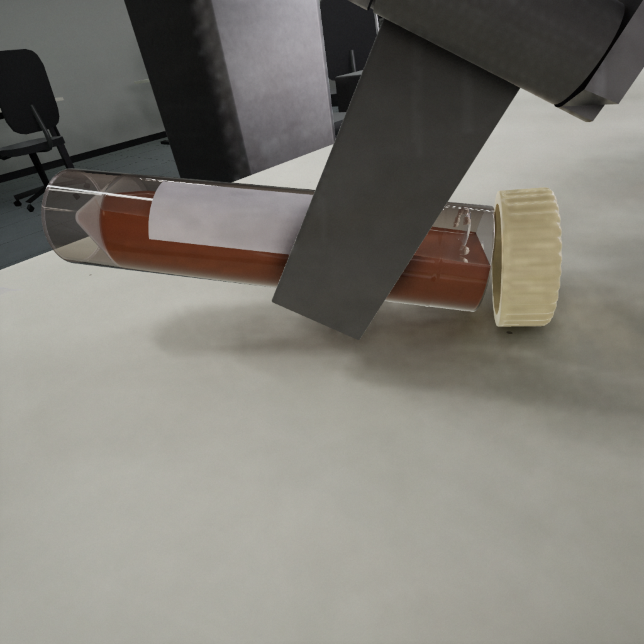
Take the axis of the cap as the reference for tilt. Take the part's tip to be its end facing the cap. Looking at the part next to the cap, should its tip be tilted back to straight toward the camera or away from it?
Its tip should be tilted back toward the camera.
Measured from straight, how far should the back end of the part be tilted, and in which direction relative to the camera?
9.1°, away from the camera
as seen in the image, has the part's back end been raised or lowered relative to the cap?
it's been raised.
